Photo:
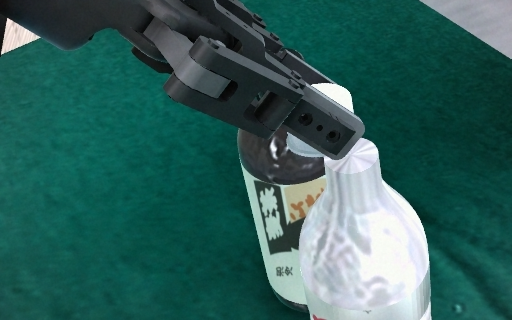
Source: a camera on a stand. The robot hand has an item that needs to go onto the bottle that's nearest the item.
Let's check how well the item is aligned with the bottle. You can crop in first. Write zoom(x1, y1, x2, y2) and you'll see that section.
zoom(220, 10, 430, 220)
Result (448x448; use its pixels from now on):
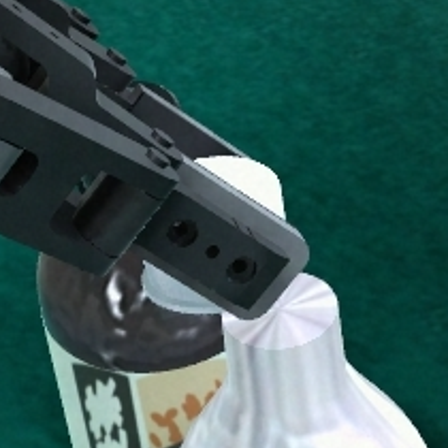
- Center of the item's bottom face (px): (219, 274)
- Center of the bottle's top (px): (279, 308)
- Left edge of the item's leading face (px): (142, 284)
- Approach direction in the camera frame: [0.15, 0.74, 0.66]
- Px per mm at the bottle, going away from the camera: 3.0
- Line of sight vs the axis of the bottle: 48 degrees
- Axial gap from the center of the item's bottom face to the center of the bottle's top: 8.4 mm
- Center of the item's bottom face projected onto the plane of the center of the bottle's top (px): (223, 302)
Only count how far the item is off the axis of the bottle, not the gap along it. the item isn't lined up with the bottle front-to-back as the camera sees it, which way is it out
back, away from the camera
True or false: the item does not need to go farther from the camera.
True
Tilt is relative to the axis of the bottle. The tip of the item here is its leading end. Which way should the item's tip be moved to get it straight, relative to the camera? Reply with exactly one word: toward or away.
away
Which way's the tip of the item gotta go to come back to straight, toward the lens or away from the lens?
Away
